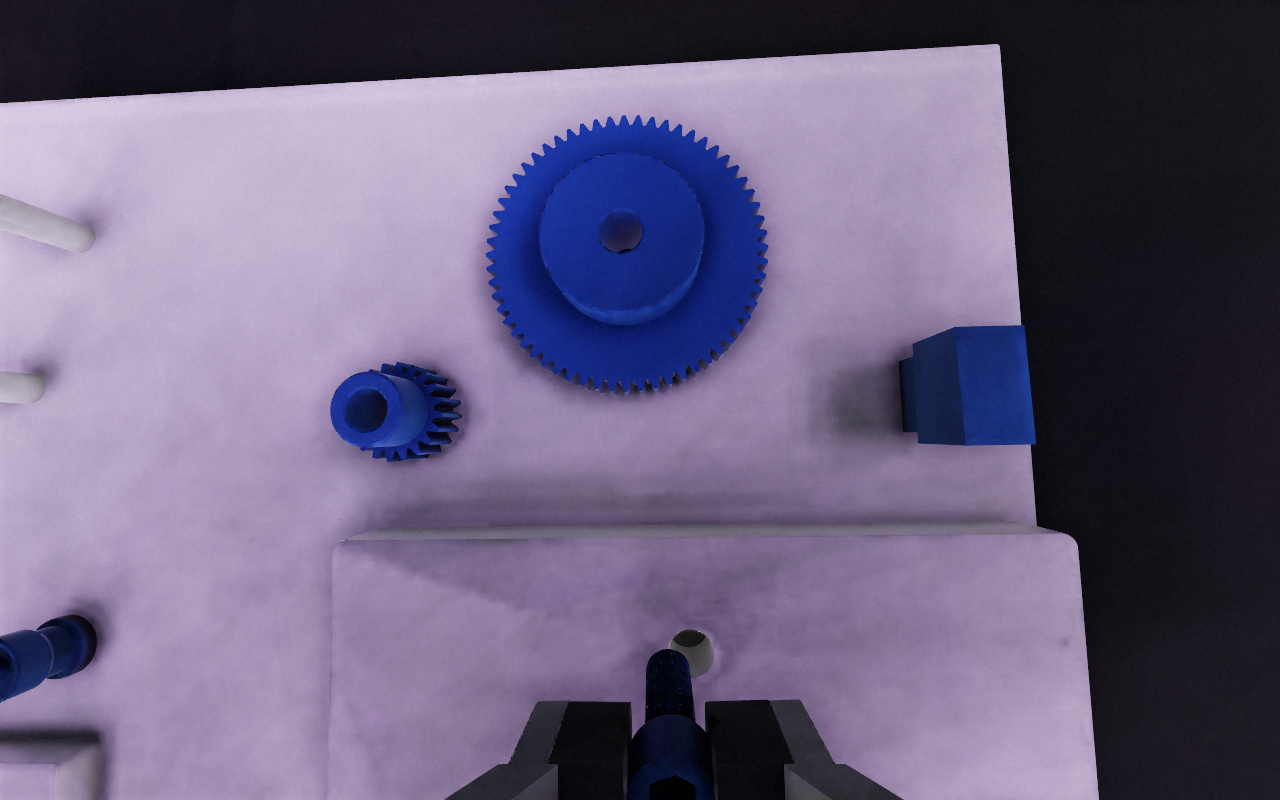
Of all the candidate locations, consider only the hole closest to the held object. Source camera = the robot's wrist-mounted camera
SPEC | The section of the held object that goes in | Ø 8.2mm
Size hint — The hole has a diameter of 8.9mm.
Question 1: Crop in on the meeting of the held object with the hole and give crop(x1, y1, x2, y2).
crop(580, 540, 840, 800)
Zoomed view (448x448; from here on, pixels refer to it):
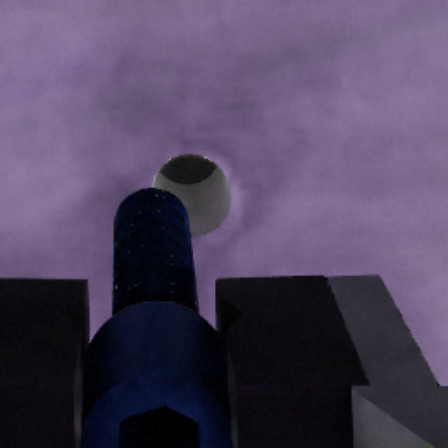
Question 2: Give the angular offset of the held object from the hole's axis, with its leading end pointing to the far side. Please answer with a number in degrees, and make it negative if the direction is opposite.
-10
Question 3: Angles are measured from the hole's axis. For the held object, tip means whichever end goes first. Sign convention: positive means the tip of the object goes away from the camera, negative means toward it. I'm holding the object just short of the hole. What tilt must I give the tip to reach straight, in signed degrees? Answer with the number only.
10
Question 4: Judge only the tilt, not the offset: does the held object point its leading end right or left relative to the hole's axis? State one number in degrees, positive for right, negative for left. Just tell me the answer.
0
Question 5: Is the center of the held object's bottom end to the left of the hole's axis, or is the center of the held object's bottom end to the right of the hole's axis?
left
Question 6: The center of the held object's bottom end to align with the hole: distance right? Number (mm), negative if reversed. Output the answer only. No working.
4.6
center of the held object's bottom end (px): [151, 219]
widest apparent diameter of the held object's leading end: 75 px
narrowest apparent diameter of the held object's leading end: 69 px
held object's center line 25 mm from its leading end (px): [156, 420]
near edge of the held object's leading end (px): [149, 183]
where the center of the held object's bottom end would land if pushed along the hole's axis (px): [151, 198]
